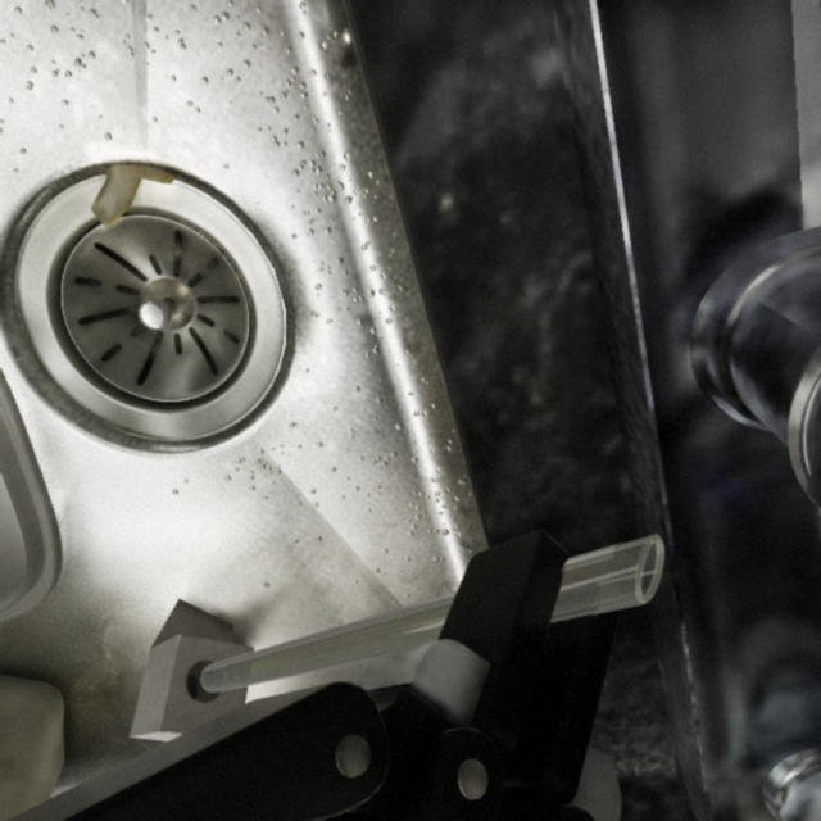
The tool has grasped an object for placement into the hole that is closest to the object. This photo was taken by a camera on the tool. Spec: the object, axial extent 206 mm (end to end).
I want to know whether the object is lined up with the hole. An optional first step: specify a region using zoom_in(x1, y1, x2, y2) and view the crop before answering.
zoom_in(140, 630, 270, 760)
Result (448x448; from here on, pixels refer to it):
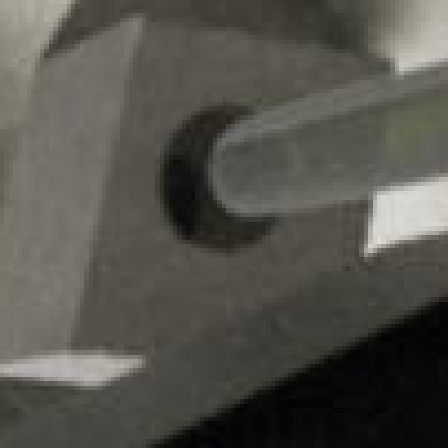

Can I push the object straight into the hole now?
Yes. It's lined up and straight, so guide it straight in.

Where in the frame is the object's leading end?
(254, 167)

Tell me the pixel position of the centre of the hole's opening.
(226, 177)

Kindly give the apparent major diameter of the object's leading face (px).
101 px

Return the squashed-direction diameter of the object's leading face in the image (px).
90 px

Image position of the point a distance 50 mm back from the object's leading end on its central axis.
(441, 120)

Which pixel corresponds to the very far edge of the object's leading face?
(299, 153)

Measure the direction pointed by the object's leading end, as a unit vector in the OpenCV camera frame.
[-0.56, 0.37, 0.74]

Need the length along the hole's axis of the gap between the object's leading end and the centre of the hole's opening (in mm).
13.7 mm

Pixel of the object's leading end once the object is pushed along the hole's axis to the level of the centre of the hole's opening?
(211, 180)
